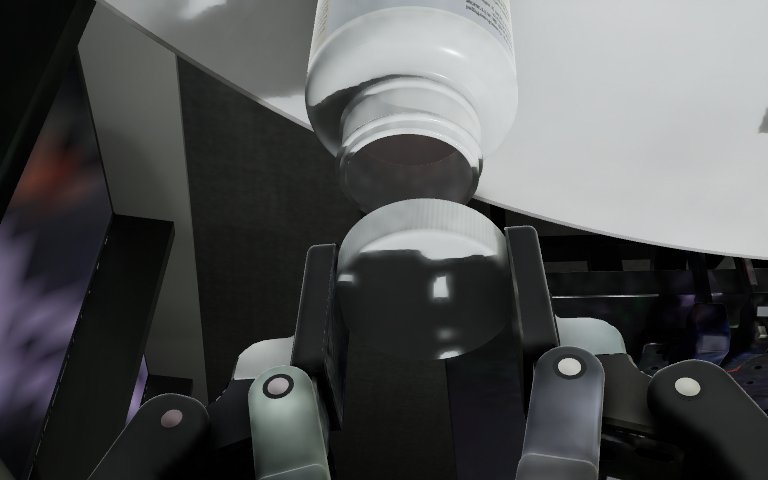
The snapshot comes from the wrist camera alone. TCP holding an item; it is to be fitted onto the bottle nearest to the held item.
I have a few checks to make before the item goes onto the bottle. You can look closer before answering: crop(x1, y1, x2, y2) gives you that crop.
crop(300, 80, 580, 360)
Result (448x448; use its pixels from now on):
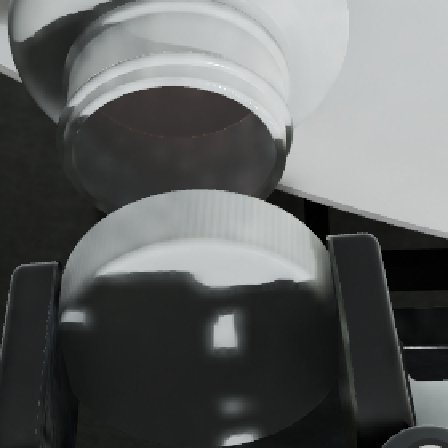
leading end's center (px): (199, 300)
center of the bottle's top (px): (174, 160)
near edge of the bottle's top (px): (174, 78)
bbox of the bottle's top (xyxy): [64, 80, 287, 231]
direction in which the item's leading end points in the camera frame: [0.04, -0.64, 0.76]
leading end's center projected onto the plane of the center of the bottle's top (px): (200, 174)

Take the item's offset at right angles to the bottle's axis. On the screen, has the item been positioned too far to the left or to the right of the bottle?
It has been positioned too far to the right.

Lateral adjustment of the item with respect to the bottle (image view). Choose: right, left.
Left

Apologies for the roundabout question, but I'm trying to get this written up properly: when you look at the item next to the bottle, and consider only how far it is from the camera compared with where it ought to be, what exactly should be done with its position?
Move it closer to the camera

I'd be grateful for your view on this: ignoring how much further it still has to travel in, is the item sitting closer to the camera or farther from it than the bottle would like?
farther

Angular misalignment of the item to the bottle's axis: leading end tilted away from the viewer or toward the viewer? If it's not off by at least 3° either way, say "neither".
away
